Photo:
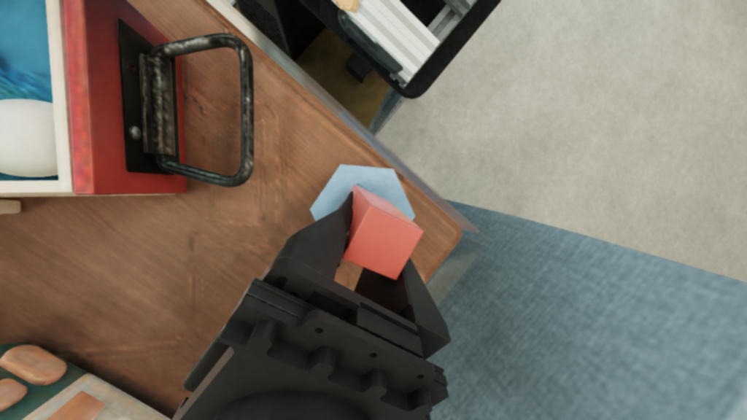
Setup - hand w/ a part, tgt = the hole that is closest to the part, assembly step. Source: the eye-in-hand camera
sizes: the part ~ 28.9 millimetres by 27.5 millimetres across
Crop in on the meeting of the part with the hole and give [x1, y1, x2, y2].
[320, 150, 440, 270]
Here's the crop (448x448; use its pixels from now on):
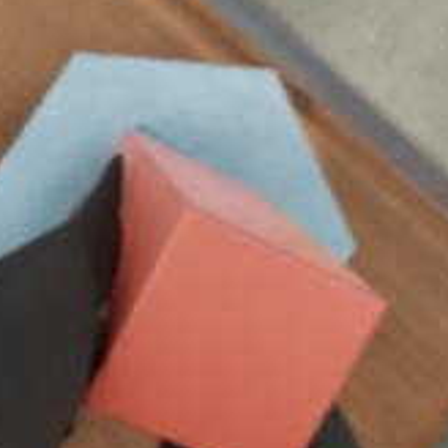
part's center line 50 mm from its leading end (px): (220, 325)
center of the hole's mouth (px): (165, 235)

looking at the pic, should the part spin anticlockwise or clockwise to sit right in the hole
clockwise

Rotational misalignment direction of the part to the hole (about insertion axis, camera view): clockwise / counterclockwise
counterclockwise

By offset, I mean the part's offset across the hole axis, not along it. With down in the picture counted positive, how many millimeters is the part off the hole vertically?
-2 mm
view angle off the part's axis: 17°
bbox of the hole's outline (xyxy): [48, 119, 277, 347]

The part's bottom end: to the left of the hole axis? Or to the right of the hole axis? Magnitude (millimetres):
left, 1 mm

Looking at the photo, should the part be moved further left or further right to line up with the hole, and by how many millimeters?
Further right, 1 mm
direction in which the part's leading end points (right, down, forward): [-0.19, -0.25, 0.95]
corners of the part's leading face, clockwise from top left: (125, 124), (266, 195), (195, 326), (54, 263)

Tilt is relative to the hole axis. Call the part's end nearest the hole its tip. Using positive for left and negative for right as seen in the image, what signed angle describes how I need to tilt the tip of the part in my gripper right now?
-3°

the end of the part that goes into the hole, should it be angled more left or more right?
right
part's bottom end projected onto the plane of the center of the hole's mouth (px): (157, 226)
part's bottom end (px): (161, 229)

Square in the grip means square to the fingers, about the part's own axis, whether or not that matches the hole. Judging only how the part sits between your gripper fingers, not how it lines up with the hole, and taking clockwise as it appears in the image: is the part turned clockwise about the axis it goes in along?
No

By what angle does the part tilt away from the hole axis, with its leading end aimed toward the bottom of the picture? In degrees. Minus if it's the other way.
-11

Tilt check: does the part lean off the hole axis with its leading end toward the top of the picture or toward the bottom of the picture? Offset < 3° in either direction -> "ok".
up
